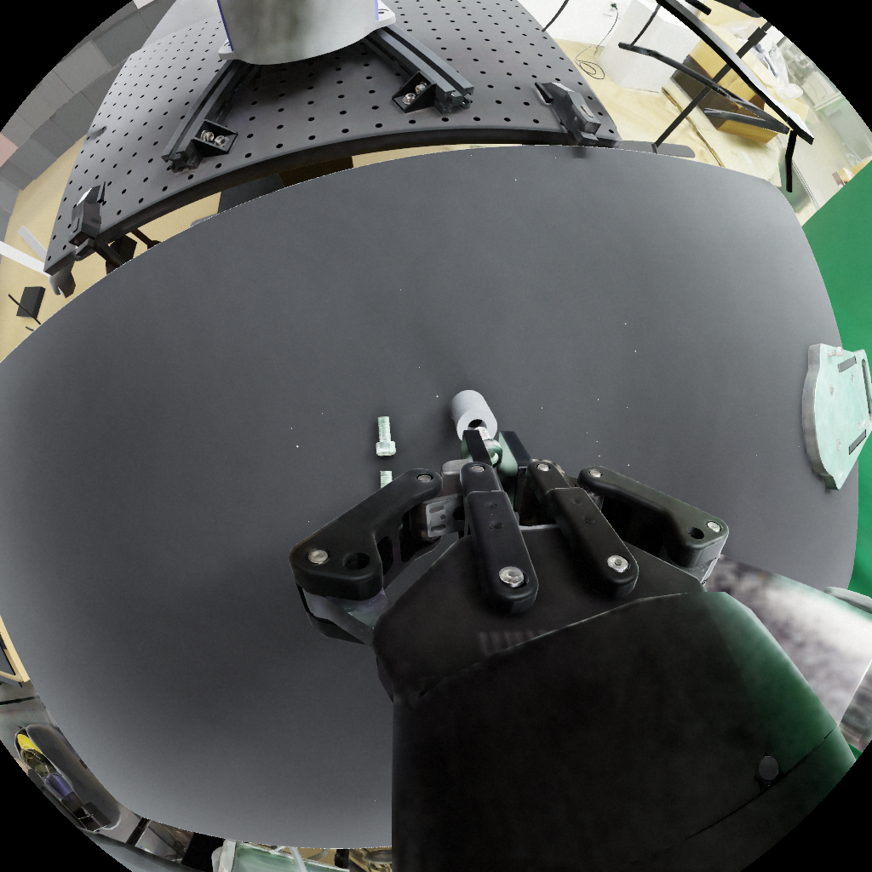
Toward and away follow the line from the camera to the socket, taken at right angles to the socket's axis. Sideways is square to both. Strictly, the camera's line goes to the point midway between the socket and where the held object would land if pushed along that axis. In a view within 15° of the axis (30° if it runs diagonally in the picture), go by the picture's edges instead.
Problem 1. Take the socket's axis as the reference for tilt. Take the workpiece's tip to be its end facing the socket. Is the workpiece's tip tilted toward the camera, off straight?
Yes.
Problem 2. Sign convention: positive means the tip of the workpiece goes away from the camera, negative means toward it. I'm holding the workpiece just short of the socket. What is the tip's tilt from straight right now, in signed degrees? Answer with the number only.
-6
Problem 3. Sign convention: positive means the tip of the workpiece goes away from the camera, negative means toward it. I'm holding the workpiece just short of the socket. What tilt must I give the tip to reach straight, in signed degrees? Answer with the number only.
6
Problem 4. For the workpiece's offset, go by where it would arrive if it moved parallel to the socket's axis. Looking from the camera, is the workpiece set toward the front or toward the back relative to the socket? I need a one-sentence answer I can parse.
It is set toward the front.
